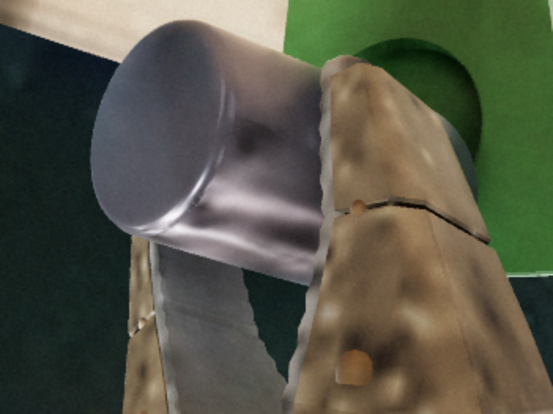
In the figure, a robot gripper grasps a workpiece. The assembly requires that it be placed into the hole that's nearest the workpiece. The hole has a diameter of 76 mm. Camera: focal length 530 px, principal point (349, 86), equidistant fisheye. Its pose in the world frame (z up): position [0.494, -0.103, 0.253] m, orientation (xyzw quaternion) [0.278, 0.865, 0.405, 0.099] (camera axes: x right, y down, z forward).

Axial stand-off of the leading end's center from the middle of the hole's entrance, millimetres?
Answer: 0.6 mm
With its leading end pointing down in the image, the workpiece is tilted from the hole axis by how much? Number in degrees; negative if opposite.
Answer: 0
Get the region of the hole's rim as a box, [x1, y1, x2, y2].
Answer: [304, 38, 481, 231]
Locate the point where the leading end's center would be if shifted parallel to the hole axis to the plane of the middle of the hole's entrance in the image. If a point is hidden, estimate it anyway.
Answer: (380, 199)
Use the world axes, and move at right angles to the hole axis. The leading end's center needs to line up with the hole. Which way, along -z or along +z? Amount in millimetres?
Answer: 24.1 mm -z
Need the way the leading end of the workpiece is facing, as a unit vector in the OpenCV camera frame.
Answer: [0.53, 0.32, 0.78]
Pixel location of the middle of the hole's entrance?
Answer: (385, 130)
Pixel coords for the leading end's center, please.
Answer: (379, 199)
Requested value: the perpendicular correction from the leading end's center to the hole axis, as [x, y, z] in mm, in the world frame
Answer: [-8.1, -5.7, -24.1]
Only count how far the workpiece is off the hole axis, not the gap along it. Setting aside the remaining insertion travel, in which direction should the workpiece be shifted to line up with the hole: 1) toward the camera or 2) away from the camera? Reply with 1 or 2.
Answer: 2
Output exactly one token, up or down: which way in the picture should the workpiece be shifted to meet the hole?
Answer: up
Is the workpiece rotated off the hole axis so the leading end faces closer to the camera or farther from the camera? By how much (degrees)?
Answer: 1° farther
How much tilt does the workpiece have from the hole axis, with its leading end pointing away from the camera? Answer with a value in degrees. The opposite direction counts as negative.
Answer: +1
